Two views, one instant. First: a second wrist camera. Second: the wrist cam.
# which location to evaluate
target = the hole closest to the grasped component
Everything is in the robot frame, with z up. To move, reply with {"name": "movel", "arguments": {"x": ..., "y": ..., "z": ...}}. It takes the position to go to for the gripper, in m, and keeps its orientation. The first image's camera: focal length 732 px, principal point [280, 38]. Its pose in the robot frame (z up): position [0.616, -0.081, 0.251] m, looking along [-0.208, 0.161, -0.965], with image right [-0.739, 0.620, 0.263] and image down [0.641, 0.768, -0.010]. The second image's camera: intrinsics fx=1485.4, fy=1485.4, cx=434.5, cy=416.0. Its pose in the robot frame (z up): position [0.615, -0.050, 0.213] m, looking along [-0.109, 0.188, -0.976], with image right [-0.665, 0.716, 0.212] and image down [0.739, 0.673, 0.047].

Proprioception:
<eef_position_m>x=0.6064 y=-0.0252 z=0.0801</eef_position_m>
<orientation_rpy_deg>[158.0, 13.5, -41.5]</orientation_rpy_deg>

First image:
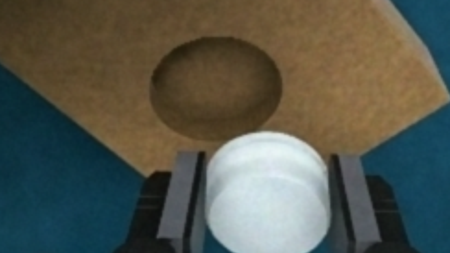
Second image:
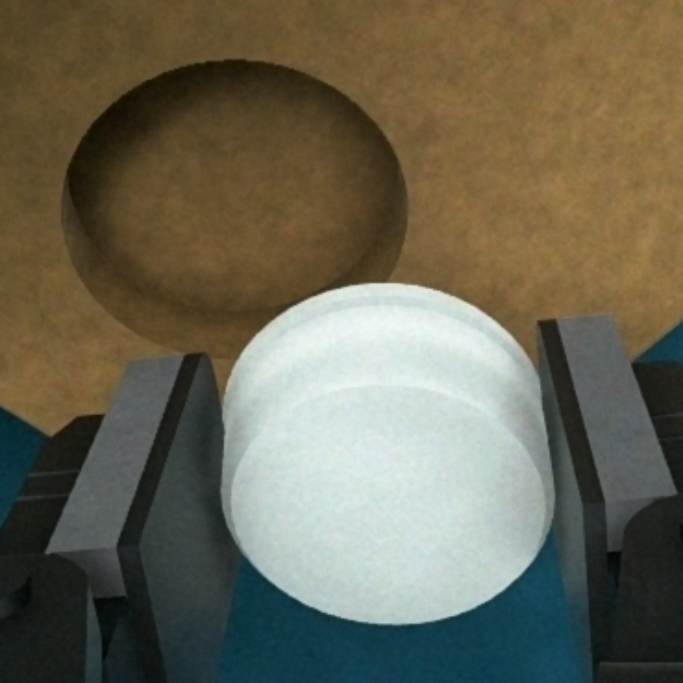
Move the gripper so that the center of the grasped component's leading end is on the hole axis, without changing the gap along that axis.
{"name": "movel", "arguments": {"x": 0.6109, "y": -0.0399, "z": 0.0841}}
